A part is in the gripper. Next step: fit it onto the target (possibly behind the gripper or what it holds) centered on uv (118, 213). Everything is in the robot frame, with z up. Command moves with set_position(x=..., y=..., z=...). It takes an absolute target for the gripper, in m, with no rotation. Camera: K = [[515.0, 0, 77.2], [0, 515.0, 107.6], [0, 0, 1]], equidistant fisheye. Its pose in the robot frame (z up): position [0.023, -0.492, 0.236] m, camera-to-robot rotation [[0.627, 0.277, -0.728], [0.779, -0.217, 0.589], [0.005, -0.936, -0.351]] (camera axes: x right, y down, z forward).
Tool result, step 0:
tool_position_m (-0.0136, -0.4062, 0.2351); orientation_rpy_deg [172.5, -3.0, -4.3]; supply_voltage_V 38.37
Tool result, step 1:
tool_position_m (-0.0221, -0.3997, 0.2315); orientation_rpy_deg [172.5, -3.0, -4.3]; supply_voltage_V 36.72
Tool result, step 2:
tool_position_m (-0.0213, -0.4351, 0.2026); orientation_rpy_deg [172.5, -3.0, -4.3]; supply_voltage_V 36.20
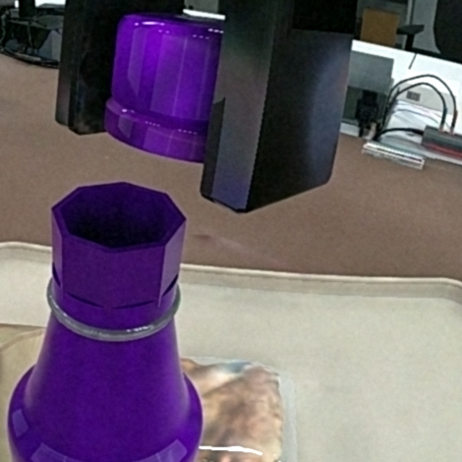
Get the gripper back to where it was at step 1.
set_position(x=-0.0221, y=-0.3997, z=0.2315)
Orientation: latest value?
[172.5, -3.0, -4.3]
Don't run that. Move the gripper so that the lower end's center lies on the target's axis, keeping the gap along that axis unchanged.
set_position(x=-0.0326, y=-0.4404, z=0.2026)
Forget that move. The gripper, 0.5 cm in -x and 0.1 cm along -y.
set_position(x=-0.0263, y=-0.4361, z=0.2026)
